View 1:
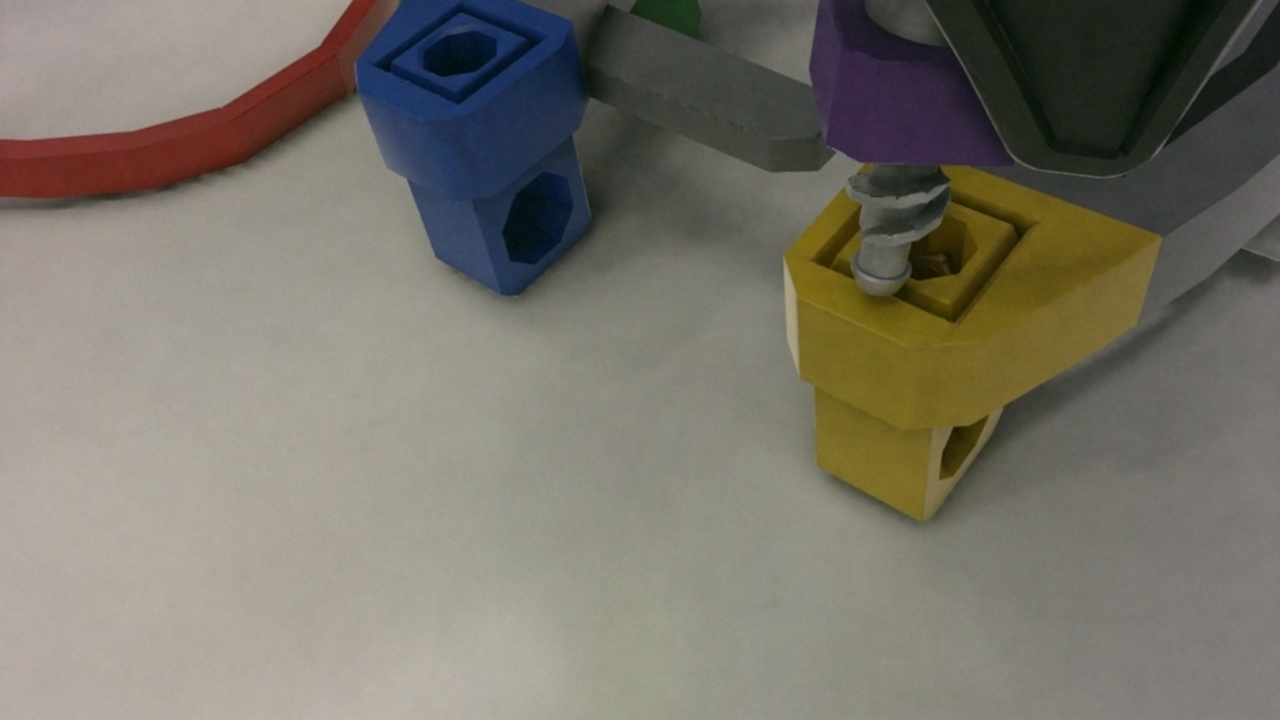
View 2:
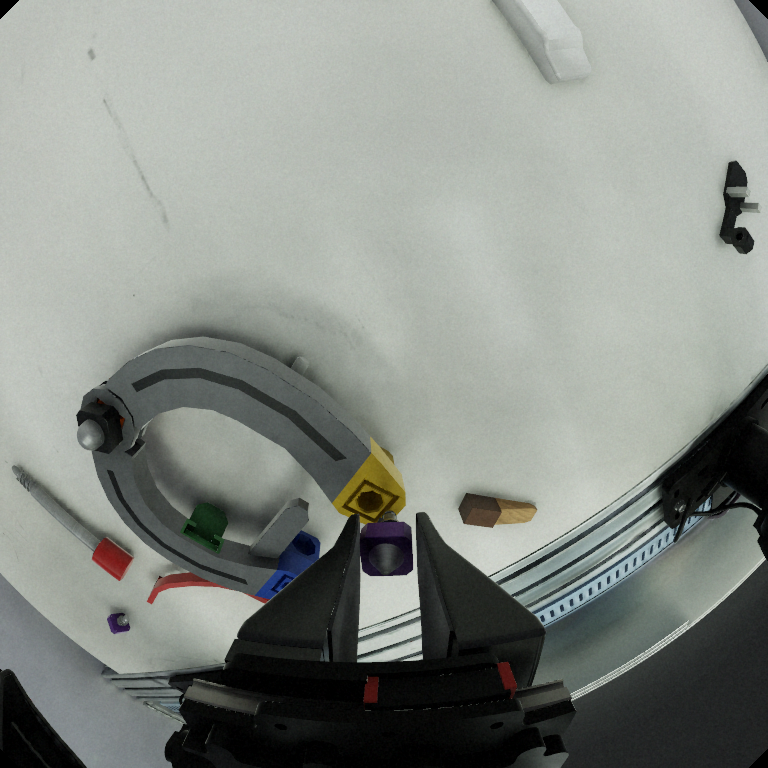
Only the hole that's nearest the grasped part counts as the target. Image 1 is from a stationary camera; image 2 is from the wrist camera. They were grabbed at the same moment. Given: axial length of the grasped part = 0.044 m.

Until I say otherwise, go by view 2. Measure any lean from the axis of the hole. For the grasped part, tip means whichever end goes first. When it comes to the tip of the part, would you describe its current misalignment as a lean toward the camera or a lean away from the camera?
Away
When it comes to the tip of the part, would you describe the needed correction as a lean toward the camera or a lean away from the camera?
Toward
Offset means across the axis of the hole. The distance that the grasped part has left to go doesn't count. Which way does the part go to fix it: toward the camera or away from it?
Toward the camera, 7.0 mm.
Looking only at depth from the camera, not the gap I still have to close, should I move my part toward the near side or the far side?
Toward the near side.
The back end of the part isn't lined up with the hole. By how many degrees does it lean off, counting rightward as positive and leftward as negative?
-6°
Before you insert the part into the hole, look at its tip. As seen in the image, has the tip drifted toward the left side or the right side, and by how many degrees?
The right side, 6 degrees
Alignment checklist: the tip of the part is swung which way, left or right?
right
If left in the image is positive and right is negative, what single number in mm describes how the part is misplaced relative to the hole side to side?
-8.8 mm
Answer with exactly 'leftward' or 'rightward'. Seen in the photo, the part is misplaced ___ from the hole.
rightward
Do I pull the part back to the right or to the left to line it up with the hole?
left
